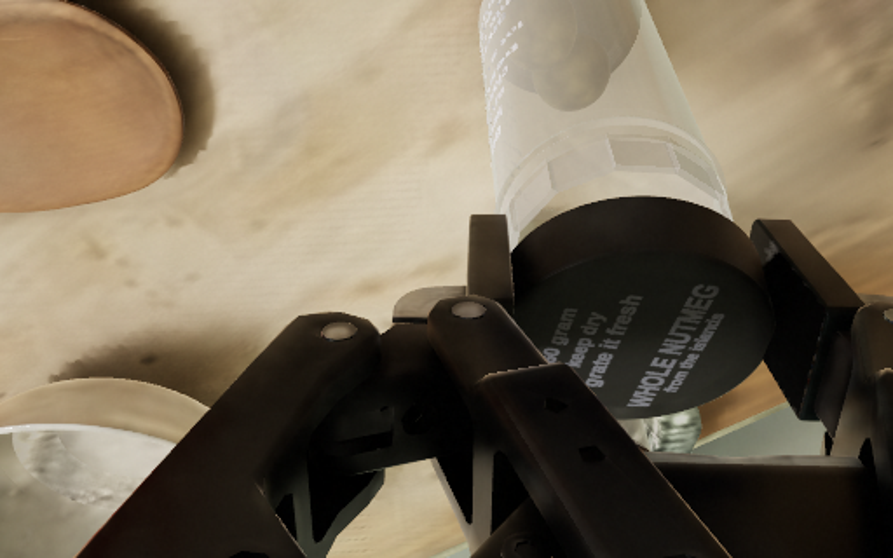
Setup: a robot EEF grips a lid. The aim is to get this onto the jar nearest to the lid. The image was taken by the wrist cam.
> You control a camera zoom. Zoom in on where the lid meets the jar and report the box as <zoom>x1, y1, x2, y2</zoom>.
<zoom>450, 90, 840, 480</zoom>
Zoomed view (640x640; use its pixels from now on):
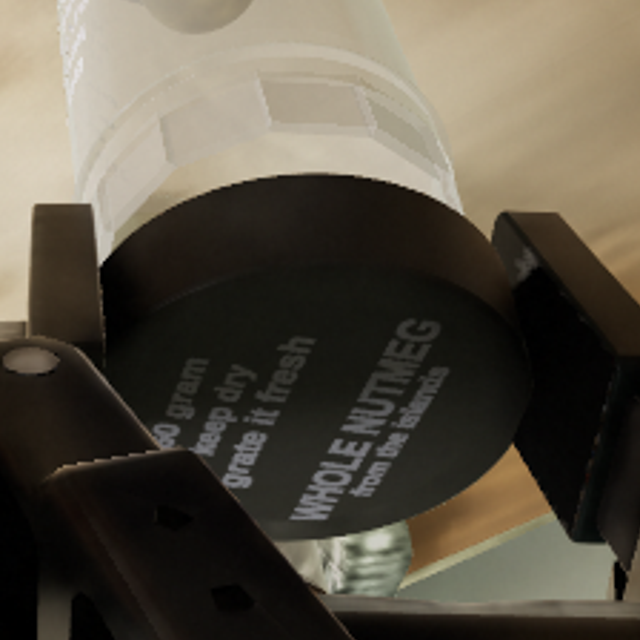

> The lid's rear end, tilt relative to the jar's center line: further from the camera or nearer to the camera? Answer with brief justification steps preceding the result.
Leading end at (289, 331)
10 mm back along its center line: (298, 397)
If it were straight, that would be at (307, 392)
The difference has a component of 3.1 px further from the camera
At about 5.93 px/mm, that's 3.1 / 5.93 = 0.5 mm
Its rear end leans asin(0.5 / 10) = 3° that way, so its leading end points nearer to the camera
Answer: Further

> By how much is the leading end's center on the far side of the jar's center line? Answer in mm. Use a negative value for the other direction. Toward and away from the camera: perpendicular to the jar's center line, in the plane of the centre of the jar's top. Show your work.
Leading end at (289, 331), jar at (278, 277)
Gap along the axis ≈ 2.9 mm
Pushed straight on, it lands at (284, 314)
Its miss has a component of 37.4 px further from the camera
Scale that way ≈ 6.07 px/mm
Offset = 37.4 / 6.07 = 6.2 mm
Answer: 6.2

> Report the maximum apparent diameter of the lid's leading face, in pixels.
435

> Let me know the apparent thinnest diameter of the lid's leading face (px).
283

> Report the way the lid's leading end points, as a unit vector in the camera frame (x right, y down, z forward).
[0.04, -0.74, 0.67]

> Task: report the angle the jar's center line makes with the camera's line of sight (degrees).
44

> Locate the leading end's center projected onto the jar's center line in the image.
(283, 293)
